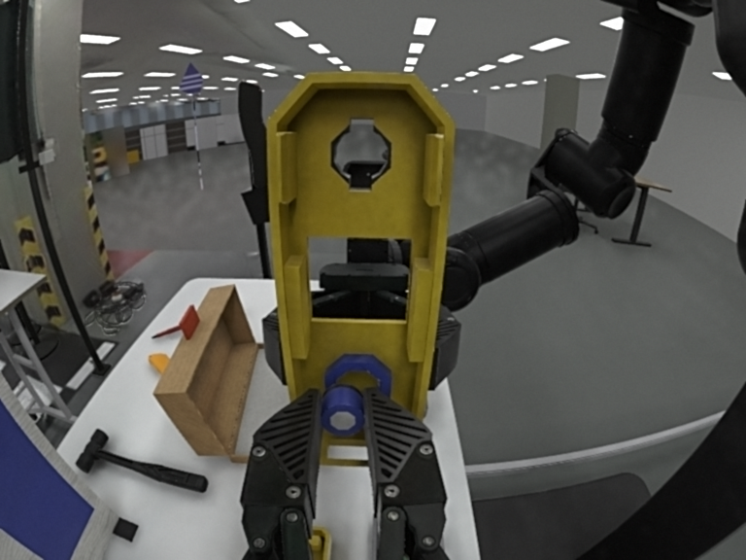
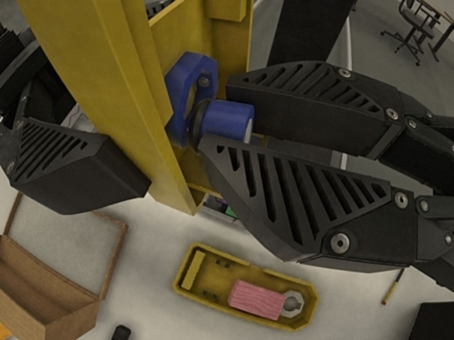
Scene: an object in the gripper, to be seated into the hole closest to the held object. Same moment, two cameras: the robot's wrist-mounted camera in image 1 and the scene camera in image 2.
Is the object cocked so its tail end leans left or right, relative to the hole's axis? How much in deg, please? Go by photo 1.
right, 4 degrees
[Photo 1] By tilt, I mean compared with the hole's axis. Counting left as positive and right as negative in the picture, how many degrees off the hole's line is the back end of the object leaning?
-4°
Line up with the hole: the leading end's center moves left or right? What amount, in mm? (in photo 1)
right, 7.9 mm
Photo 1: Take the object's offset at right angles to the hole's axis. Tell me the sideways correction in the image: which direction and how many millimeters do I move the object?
Right, 7.9 mm
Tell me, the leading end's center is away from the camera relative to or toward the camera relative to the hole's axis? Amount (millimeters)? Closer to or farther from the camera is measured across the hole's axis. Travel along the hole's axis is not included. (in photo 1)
away, 4.5 mm
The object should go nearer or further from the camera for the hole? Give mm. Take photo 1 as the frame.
Nearer, 4.5 mm.
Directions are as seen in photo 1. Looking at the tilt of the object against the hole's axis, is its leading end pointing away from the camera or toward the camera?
away
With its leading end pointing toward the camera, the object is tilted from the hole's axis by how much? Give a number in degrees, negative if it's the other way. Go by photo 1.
-4
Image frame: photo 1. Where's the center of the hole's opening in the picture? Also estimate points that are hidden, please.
[357, 388]
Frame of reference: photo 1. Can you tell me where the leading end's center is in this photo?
[342, 396]
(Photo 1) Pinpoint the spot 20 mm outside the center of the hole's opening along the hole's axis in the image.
[356, 415]
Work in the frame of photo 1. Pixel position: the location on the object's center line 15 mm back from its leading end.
[342, 415]
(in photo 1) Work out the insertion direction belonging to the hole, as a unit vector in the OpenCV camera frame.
[-0.01, -0.39, 0.92]
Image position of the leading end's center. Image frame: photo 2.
[198, 125]
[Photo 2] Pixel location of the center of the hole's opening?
[200, 102]
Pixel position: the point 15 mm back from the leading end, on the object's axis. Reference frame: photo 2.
[236, 132]
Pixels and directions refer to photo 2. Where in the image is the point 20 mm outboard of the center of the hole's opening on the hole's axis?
[249, 115]
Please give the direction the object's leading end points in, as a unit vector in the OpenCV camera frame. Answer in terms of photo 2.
[-0.96, -0.22, 0.19]
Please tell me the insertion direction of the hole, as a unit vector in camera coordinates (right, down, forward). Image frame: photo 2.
[-0.94, -0.31, 0.16]
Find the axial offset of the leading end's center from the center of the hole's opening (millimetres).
2.5 mm
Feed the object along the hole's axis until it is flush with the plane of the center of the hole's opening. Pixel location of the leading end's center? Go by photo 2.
[192, 124]
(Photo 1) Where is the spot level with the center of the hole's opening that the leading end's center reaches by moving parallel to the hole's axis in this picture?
[342, 393]
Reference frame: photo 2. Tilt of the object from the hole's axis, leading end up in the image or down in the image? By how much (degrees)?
down, 6 degrees
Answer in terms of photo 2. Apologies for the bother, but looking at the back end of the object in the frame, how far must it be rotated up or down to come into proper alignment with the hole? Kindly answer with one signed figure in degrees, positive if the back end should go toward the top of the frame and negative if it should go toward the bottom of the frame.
-6°
